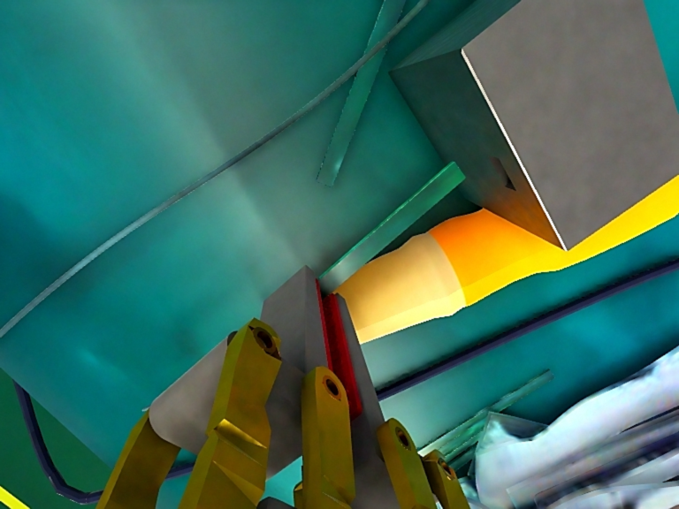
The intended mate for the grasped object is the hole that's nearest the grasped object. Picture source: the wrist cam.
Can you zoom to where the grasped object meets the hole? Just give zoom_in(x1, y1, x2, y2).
zoom_in(390, 90, 570, 270)
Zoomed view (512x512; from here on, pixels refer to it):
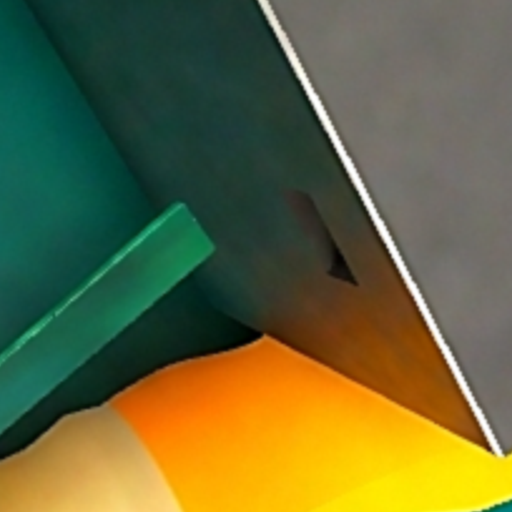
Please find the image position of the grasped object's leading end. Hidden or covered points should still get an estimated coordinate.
(197, 224)
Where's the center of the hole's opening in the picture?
(318, 235)
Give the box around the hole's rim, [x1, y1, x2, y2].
[277, 185, 359, 286]
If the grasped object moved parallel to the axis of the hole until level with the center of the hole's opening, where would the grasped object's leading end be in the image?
(252, 183)
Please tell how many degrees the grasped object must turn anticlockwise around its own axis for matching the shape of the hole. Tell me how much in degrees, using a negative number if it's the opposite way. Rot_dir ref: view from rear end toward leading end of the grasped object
5
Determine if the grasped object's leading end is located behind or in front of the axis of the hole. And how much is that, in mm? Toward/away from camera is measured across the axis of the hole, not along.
Behind, 7.0 mm
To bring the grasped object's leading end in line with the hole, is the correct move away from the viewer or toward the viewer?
Toward
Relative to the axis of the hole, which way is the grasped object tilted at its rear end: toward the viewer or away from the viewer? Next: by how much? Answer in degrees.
Away, 4°
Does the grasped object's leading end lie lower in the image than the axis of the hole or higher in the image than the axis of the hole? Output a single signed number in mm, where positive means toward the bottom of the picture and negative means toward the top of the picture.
-9.7
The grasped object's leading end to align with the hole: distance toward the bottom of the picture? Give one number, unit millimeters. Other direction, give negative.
9.7
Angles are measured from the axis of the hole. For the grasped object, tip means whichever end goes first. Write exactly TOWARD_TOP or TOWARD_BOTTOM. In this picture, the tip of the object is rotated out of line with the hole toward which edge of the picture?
TOWARD_TOP
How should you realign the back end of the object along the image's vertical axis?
Tilt it up
